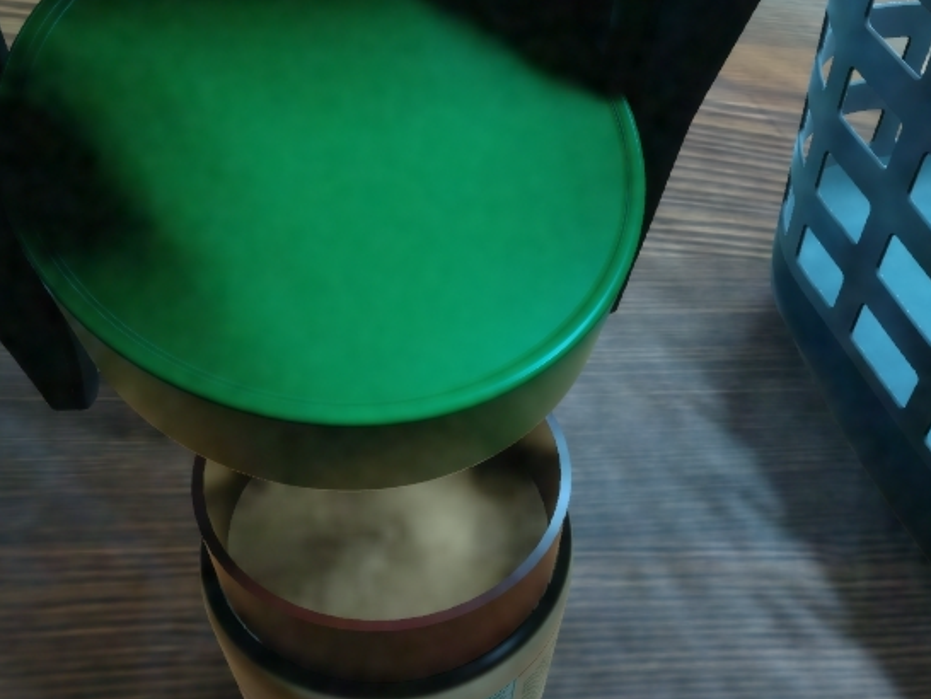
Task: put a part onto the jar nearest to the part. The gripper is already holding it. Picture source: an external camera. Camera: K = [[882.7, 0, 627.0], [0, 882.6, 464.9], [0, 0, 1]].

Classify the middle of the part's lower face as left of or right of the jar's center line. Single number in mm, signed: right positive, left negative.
-2.5
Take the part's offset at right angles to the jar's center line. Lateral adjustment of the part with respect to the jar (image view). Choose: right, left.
Right
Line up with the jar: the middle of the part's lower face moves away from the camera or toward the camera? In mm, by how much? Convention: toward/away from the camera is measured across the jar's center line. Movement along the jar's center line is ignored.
4.6 mm toward
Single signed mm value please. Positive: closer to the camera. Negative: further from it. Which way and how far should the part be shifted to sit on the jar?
4.6
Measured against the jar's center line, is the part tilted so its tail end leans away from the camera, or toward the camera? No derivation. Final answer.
Toward
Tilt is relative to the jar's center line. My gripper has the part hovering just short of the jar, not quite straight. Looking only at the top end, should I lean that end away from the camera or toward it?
Away from the camera.
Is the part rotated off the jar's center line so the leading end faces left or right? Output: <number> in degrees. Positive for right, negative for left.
-2
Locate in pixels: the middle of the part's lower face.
(354, 242)
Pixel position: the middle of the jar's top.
(391, 463)
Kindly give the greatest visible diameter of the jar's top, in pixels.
380
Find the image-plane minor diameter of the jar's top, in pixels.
298
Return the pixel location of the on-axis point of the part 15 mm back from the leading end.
(351, 169)
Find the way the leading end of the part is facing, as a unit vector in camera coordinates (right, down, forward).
[-0.26, 0.31, 0.92]
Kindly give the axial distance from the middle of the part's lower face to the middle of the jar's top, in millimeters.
41.8
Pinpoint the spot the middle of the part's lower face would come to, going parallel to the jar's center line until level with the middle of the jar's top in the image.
(373, 442)
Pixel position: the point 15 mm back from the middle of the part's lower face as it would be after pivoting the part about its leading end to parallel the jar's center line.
(344, 138)
